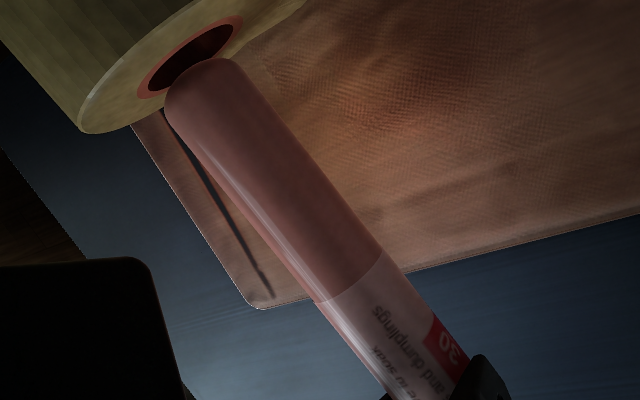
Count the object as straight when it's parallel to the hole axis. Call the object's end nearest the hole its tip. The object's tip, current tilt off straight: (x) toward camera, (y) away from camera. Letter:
y
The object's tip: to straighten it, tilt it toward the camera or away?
Toward, by 5°.
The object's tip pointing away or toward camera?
away
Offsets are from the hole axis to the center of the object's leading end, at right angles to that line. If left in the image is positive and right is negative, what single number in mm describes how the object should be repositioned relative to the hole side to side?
-3.5 mm
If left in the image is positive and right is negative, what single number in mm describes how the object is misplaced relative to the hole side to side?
+3.5 mm
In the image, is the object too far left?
Yes
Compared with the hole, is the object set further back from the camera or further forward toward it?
Further back
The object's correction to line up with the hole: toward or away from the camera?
Toward
